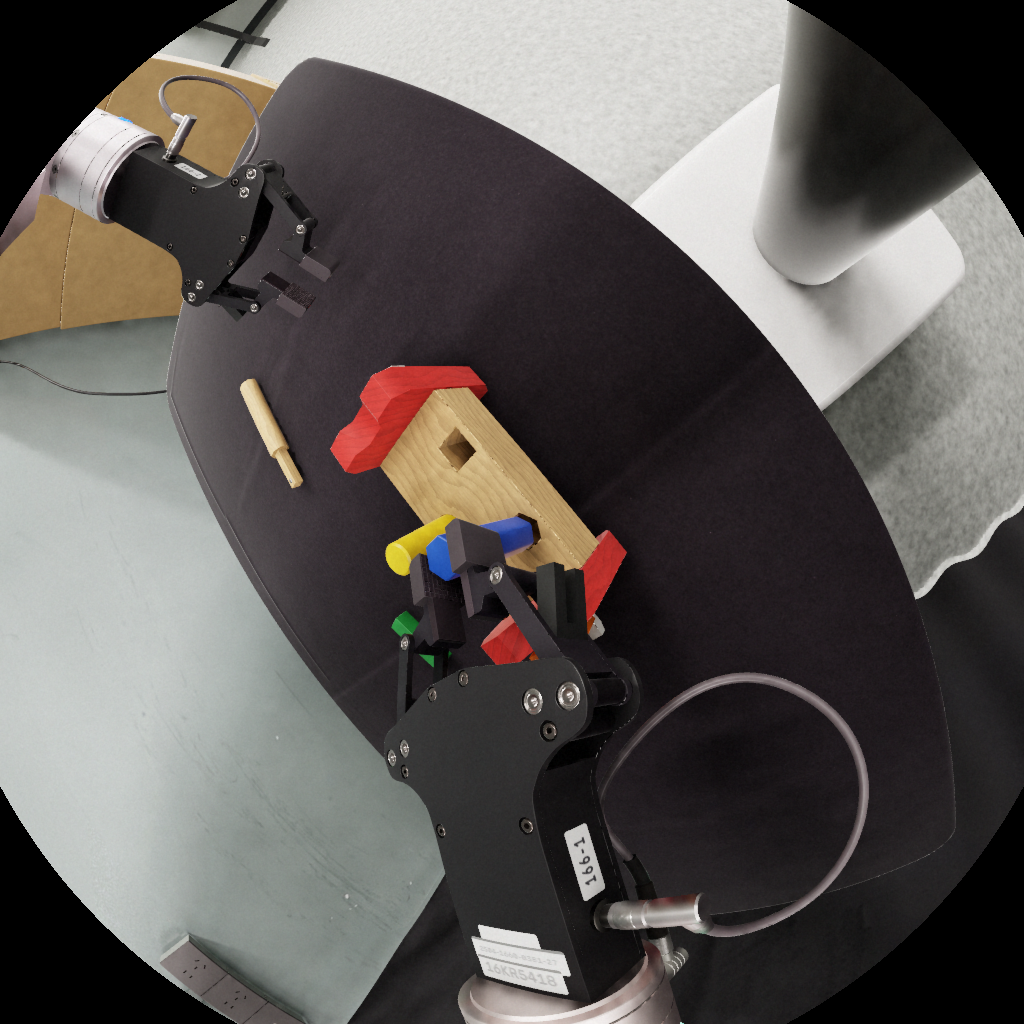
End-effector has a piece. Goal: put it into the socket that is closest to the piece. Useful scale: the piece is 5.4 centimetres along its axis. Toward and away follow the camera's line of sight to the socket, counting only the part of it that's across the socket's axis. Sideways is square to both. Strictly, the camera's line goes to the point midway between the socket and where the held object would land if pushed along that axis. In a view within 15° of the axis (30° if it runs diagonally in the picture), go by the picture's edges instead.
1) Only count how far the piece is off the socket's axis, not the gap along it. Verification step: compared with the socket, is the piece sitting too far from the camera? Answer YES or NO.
YES
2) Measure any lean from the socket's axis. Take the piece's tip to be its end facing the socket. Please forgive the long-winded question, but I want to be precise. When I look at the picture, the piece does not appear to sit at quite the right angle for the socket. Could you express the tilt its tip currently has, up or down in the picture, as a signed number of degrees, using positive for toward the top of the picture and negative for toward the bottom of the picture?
-11°
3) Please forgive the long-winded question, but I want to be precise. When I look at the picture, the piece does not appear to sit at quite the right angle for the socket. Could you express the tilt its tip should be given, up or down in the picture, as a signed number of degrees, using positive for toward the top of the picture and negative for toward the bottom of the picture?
+11°
